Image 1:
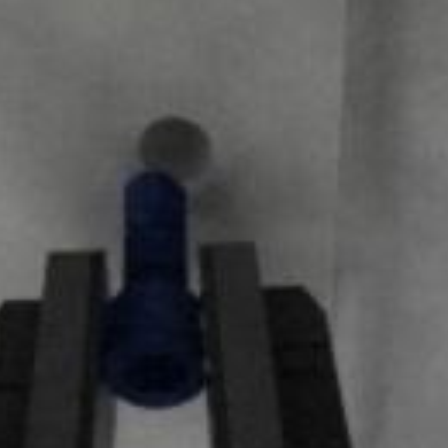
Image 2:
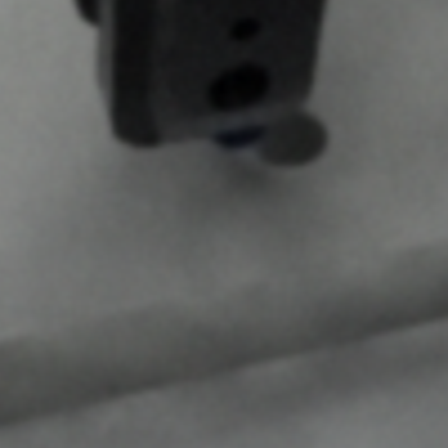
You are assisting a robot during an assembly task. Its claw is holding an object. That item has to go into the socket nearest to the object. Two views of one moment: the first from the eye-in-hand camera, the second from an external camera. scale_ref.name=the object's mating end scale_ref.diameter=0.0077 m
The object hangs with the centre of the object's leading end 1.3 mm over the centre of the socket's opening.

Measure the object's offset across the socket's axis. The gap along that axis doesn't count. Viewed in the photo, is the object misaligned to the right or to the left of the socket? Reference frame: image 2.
Left
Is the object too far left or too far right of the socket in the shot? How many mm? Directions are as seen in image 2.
Left, 5.8 mm
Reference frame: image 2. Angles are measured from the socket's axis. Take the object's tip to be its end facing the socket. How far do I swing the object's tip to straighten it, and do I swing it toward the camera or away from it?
9°, toward the camera
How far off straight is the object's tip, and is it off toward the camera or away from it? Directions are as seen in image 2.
9°, away from the camera
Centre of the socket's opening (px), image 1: (175, 150)
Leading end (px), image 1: (154, 192)
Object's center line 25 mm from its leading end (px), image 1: (155, 363)
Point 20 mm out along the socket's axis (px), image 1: (157, 255)
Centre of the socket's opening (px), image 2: (289, 137)
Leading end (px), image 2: (239, 124)
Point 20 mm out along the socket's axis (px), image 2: (287, 1)
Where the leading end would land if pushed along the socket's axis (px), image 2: (240, 132)
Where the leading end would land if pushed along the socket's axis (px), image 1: (155, 186)
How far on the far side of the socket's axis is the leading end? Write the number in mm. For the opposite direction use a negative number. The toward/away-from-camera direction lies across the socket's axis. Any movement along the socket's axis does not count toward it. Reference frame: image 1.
5.6
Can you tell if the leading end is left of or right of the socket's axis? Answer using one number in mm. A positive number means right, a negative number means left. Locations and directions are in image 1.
-1.6
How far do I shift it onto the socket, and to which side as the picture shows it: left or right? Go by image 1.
1.6 mm to the right
